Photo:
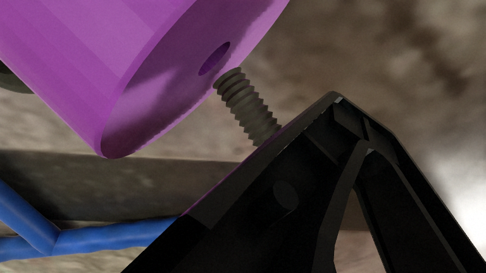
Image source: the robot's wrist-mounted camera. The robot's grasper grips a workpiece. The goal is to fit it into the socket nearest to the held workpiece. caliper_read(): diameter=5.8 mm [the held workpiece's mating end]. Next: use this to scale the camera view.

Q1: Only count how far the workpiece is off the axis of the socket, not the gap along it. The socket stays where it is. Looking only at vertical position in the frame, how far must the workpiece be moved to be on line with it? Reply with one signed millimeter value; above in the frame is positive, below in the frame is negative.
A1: +1 mm
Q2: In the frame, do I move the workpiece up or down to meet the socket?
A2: up
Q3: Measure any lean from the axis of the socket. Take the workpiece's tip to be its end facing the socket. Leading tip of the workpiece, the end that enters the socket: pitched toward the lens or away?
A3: Away
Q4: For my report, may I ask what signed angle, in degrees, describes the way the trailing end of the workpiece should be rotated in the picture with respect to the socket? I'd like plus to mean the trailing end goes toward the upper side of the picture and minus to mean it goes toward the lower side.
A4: +10°
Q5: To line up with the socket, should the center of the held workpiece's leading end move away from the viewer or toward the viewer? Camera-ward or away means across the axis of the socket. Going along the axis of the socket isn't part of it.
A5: toward
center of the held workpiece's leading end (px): (224, 74)
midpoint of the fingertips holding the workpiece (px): (323, 163)
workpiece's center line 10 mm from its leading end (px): (258, 122)
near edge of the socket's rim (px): (210, 55)
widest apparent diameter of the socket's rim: 46 px
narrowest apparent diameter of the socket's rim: 10 px
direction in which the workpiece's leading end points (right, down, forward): [-0.56, -0.82, 0.13]
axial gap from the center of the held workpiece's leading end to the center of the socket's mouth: 1 mm
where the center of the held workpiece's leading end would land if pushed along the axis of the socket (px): (218, 68)
